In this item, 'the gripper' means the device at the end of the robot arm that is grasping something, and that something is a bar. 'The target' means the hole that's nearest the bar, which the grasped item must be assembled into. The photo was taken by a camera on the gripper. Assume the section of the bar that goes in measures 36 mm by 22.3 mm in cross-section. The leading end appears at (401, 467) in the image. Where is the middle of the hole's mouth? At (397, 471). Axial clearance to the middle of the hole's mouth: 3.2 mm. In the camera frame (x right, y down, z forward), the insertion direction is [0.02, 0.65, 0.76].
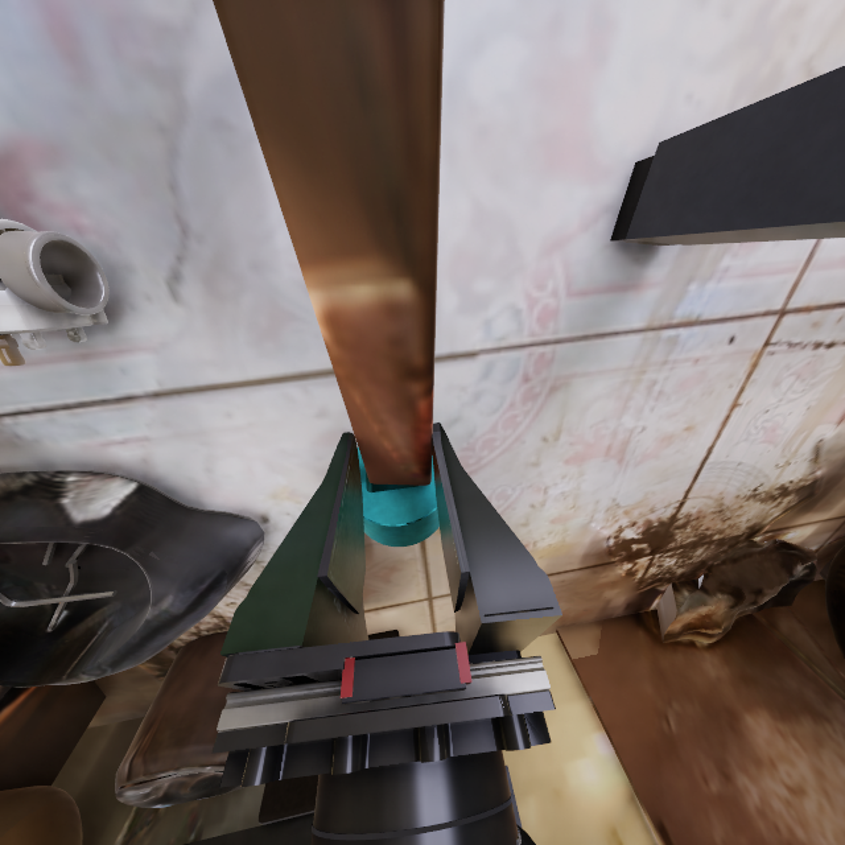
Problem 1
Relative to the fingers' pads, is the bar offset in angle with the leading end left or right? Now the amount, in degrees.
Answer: 0°
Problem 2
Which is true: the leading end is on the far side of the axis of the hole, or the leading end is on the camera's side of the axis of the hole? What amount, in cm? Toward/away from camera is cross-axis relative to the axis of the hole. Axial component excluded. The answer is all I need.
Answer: 0.02 cm to the far side
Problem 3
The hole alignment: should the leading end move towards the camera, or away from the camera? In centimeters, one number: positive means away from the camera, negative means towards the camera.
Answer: -0.02
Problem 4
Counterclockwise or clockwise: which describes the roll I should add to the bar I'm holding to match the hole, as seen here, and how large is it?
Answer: Counterclockwise, 10°.
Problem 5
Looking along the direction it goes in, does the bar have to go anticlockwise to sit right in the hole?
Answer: Yes
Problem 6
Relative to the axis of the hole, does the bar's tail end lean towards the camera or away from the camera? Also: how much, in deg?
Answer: 1° towards
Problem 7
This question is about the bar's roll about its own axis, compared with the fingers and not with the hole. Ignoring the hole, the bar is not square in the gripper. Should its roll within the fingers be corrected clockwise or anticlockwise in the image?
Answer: Anticlockwise
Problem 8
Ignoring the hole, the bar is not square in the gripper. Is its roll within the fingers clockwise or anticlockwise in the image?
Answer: Clockwise
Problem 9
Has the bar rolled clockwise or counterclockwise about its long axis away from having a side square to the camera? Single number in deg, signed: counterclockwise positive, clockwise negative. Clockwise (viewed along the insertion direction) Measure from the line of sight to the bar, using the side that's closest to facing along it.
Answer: -12
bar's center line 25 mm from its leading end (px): (397, 443)
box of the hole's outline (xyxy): [365, 452, 430, 493]
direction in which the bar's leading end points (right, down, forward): [0.01, 0.63, 0.78]
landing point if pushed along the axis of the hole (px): (401, 470)
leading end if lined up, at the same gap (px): (396, 468)
